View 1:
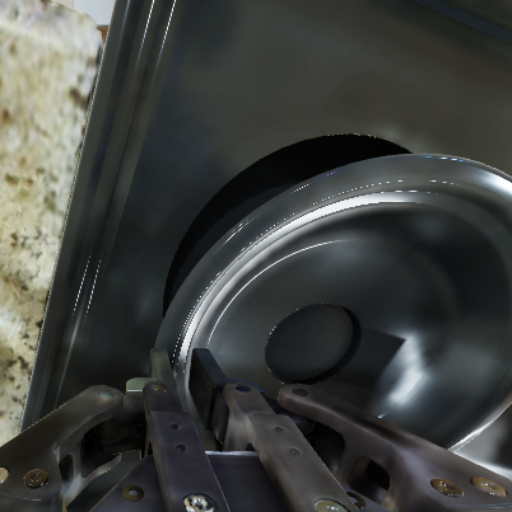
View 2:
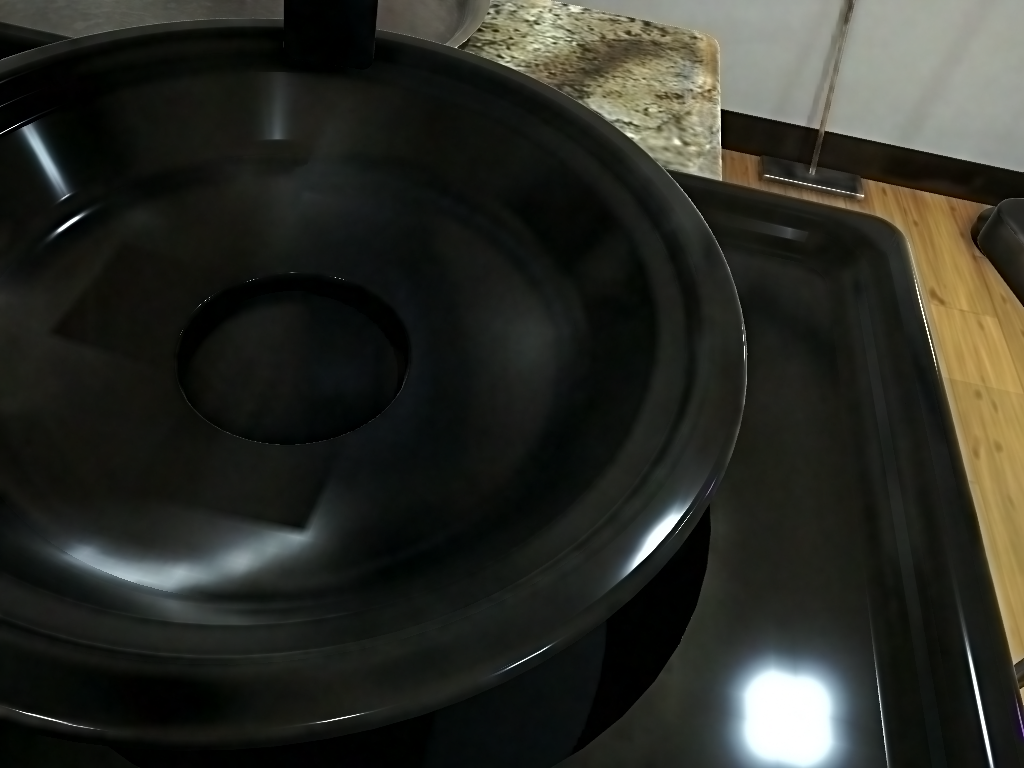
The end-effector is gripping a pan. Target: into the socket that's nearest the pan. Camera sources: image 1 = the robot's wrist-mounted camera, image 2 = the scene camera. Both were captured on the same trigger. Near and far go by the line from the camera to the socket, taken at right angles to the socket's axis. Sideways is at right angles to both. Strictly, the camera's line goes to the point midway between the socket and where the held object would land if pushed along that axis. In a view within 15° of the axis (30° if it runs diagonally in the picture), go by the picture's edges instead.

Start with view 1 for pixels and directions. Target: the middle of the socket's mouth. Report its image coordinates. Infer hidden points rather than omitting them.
(300, 297)
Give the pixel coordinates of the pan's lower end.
(307, 343)
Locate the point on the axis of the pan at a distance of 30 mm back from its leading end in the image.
(340, 368)
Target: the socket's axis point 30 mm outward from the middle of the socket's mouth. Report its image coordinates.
(327, 315)
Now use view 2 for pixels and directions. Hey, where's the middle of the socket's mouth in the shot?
(376, 453)
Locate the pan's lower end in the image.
(296, 365)
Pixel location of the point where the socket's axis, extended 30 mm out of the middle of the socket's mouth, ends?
(378, 367)
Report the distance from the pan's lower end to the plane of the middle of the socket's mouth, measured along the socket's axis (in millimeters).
26 mm
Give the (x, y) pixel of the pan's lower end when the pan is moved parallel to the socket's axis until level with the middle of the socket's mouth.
(302, 439)
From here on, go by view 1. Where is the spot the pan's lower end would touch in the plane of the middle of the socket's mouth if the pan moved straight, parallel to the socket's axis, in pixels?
(286, 325)
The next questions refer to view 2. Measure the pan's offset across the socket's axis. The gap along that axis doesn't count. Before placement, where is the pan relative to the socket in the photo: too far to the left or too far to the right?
It's too far to the left.
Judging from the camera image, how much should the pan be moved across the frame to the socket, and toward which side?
18 mm toward the right
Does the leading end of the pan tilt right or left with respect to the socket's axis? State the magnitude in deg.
left, 1°
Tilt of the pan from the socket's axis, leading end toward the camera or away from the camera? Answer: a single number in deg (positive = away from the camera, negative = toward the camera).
1
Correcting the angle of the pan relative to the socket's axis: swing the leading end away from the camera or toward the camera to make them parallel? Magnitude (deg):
toward, 1°
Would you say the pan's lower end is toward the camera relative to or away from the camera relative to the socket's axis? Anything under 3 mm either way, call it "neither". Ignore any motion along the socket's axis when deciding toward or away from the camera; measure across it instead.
away
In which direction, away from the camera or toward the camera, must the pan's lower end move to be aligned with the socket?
toward
